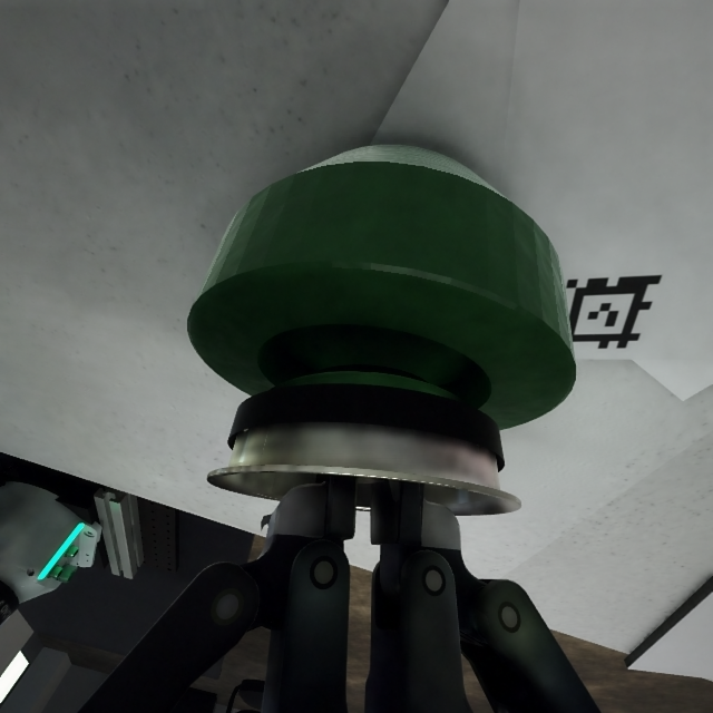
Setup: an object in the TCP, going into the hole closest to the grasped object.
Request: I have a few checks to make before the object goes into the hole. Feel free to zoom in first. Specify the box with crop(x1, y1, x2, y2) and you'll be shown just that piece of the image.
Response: crop(130, 150, 560, 580)
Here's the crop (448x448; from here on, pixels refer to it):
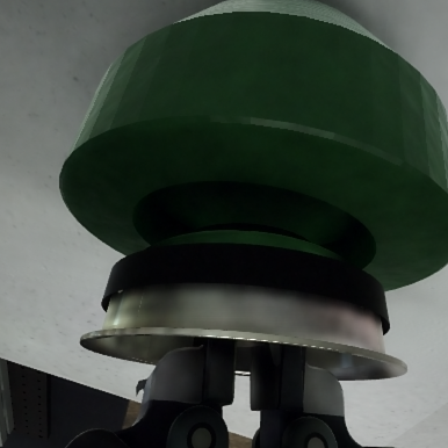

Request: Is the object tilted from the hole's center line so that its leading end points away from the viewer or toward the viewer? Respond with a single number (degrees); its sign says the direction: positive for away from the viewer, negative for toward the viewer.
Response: 1

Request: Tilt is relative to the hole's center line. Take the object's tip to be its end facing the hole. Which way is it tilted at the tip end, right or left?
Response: left

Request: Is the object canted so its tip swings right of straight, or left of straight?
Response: Left

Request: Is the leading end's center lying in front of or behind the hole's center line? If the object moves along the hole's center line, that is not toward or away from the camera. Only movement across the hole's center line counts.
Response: in front

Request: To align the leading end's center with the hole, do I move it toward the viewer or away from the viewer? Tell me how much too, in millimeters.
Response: 5.7 mm away
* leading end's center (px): [247, 253]
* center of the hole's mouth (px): [249, 246]
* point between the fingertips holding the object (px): [247, 273]
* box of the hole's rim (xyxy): [132, 181, 376, 283]
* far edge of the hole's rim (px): [244, 280]
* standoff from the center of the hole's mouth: 5.0 mm
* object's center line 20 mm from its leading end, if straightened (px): [237, 319]
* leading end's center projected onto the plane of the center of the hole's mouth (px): [249, 239]
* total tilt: 4°
